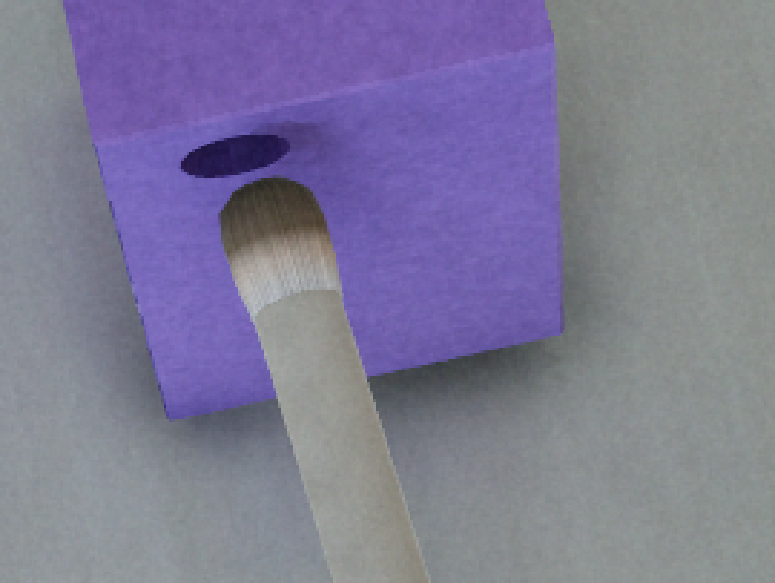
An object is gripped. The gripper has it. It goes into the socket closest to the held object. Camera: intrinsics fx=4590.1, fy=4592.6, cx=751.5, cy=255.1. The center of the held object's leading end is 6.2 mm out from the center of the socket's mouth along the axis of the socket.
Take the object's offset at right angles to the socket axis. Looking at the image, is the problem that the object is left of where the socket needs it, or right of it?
It's right of it.
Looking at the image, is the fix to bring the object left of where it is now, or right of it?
The fix is to bring it left.
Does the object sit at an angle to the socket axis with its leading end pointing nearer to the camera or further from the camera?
nearer
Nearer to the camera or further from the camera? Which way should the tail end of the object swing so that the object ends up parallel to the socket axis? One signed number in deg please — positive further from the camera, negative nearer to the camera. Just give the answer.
-3
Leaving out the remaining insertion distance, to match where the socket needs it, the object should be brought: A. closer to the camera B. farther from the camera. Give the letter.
B
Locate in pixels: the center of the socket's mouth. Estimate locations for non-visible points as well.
(234, 156)
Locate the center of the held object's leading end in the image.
(259, 184)
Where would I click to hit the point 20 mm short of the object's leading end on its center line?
(318, 374)
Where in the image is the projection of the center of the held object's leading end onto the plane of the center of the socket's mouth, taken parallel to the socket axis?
(246, 126)
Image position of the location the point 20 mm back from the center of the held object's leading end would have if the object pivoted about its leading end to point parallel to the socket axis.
(302, 374)
